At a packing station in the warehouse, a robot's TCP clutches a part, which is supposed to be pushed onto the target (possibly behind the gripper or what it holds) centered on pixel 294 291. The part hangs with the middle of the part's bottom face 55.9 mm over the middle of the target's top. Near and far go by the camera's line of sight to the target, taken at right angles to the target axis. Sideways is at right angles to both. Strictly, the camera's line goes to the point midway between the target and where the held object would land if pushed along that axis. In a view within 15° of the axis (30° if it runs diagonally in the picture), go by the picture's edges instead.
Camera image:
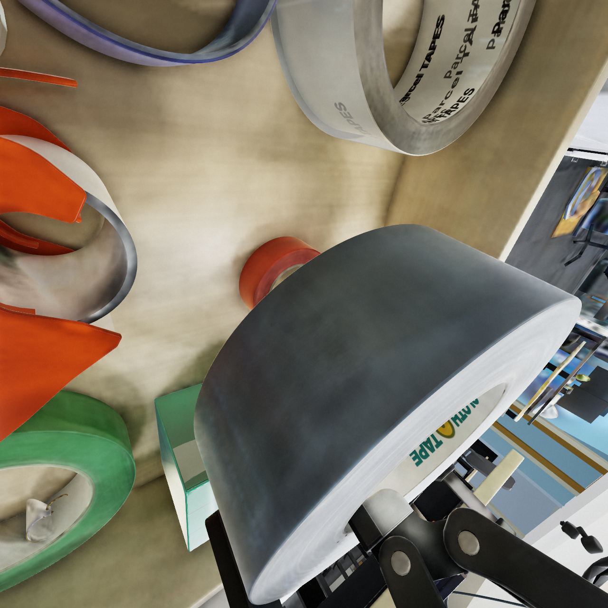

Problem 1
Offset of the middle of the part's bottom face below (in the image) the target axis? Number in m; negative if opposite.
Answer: 0.011
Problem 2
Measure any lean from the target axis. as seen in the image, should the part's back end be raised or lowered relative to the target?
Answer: it should be raised.
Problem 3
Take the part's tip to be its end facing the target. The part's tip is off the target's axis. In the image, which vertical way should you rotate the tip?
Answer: Down
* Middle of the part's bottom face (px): [347, 367]
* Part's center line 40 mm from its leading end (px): [413, 441]
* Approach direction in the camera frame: [-0.57, -0.50, 0.65]
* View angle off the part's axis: 64°
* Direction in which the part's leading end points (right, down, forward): [-0.52, -0.56, 0.65]
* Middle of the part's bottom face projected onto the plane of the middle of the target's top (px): [284, 306]
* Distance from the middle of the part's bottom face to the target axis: 0.011 m
